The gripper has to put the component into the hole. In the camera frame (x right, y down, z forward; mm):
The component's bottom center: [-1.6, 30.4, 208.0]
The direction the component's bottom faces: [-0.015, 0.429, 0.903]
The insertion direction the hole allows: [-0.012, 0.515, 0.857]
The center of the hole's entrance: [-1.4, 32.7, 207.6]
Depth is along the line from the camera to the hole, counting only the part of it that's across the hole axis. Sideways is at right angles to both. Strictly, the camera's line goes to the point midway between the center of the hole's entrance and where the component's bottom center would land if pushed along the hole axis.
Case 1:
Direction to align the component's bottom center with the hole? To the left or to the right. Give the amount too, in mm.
0 mm
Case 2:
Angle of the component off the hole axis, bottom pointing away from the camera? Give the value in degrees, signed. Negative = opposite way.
+6
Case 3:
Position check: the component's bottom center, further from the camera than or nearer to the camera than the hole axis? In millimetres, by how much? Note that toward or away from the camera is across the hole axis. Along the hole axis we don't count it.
2 mm further
